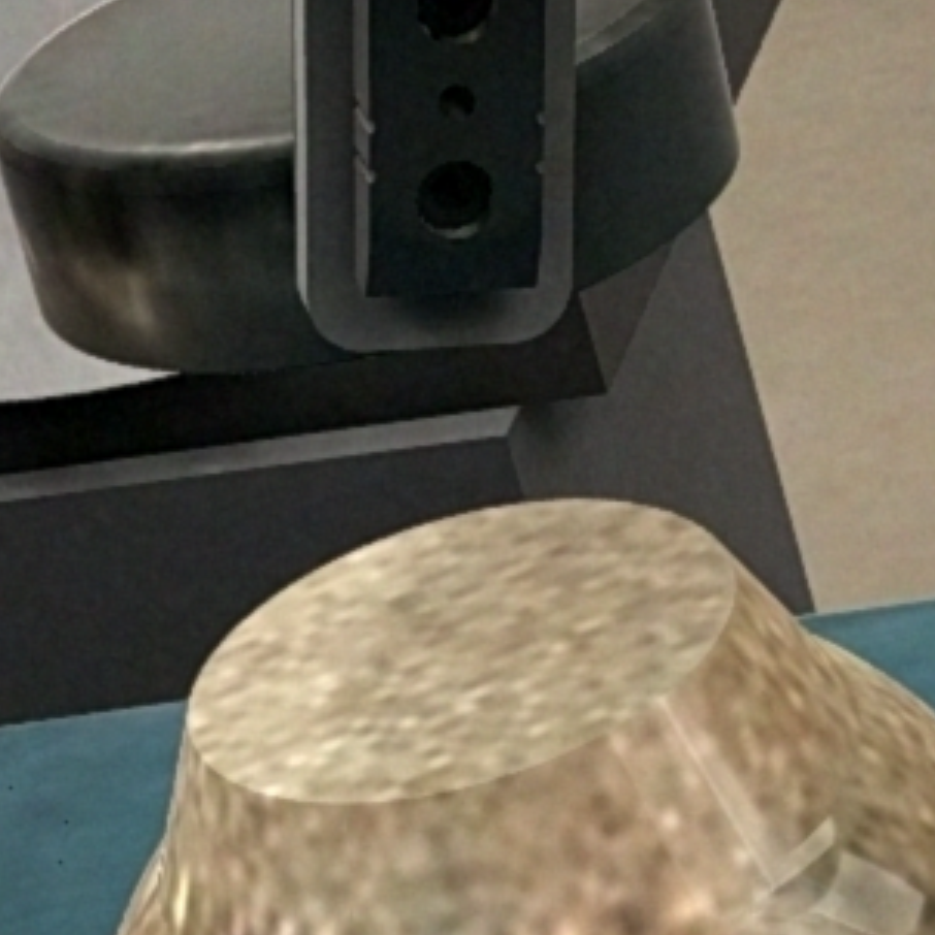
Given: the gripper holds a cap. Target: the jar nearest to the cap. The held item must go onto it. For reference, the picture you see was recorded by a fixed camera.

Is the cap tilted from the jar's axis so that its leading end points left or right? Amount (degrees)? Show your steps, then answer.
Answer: Leading end at (388, 216)
10 mm back along its center line: (363, 115)
If it were straight, that would be at (358, 117)
The difference has a component of 5.4 px right
At about 11.08 px/mm, that's 5.4 / 11.08 = 0.5 mm
Its back end leans asin(0.5 / 10) = 3° that way, so its leading end points left
Answer: 3 deg left
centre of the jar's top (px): (459, 642)
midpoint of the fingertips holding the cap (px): (362, 188)
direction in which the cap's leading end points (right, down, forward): [0.21, 0.90, 0.39]
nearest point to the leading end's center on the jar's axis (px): (333, 238)
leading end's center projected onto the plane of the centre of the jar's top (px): (510, 619)
